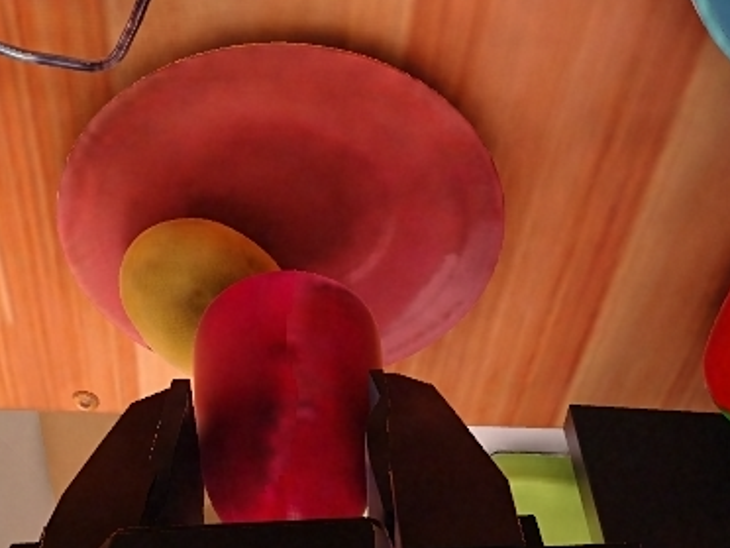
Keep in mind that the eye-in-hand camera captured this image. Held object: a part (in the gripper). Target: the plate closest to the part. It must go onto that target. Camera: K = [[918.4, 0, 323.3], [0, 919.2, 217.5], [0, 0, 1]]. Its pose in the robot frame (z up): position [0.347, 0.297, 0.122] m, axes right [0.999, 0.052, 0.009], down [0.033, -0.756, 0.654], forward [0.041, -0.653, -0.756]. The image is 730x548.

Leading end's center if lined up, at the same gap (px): [279, 328]
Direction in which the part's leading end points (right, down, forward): [-0.03, -0.63, 0.77]
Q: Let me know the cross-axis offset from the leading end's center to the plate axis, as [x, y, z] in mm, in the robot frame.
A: [-2.7, 4.1, 0.0]
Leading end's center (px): [292, 342]
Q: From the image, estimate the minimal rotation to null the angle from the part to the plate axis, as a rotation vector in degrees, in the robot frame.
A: [2, -1, 0]
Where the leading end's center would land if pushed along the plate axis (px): [294, 247]
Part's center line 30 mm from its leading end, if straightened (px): [289, 471]
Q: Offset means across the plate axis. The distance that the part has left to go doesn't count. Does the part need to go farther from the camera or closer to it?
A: Closer to the camera, by 4 mm.
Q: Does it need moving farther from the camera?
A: No.
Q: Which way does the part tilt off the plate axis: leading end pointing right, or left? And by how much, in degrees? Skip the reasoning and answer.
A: Left, 1°
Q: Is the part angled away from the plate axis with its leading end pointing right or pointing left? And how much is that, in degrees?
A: Left, 1°
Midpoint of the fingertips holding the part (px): [286, 422]
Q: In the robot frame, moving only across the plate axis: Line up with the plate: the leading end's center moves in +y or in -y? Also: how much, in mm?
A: +y, 4 mm
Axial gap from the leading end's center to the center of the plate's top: 28 mm
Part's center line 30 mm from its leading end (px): [292, 468]
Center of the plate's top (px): [282, 233]
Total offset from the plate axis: 5 mm
